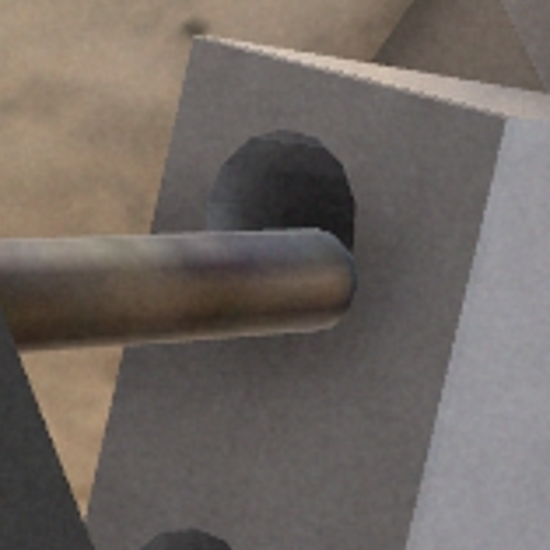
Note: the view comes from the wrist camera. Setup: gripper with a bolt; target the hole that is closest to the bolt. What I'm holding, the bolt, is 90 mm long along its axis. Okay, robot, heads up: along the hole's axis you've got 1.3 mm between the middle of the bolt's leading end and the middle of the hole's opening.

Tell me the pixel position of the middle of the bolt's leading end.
[328, 279]

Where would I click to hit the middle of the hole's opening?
[278, 223]

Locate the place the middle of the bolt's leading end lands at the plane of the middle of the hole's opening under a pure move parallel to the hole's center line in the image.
[341, 279]

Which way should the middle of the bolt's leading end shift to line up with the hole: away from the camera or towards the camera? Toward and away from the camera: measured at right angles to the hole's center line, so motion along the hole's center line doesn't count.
away

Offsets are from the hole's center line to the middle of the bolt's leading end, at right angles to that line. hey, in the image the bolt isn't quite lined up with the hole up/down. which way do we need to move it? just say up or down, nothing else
up

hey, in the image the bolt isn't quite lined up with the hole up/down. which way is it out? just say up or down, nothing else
down

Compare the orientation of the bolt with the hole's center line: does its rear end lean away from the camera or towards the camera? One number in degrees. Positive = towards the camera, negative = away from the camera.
-3

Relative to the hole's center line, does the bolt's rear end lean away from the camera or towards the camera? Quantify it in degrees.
away, 3°

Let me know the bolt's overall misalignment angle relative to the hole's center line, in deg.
5°
